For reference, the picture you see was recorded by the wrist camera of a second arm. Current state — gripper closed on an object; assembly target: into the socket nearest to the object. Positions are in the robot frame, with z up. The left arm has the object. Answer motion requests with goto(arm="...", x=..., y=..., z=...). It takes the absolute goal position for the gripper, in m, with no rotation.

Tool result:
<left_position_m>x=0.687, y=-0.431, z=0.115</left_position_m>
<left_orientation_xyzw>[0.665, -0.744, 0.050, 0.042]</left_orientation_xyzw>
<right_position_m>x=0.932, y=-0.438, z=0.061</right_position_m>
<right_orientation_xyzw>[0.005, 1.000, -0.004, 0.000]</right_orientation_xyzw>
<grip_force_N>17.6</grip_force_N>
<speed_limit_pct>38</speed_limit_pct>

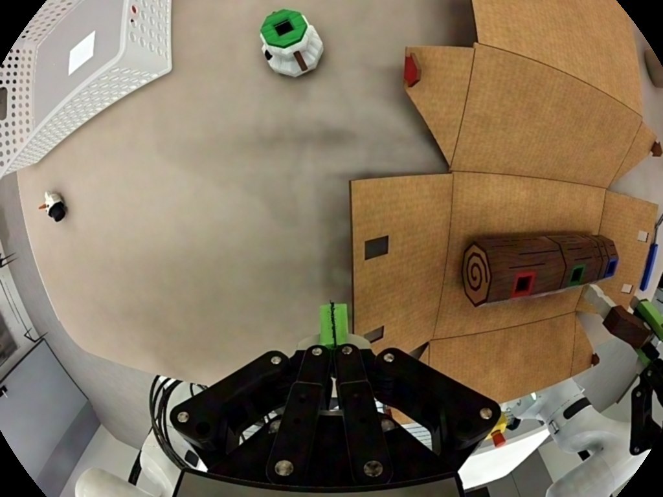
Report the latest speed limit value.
38%
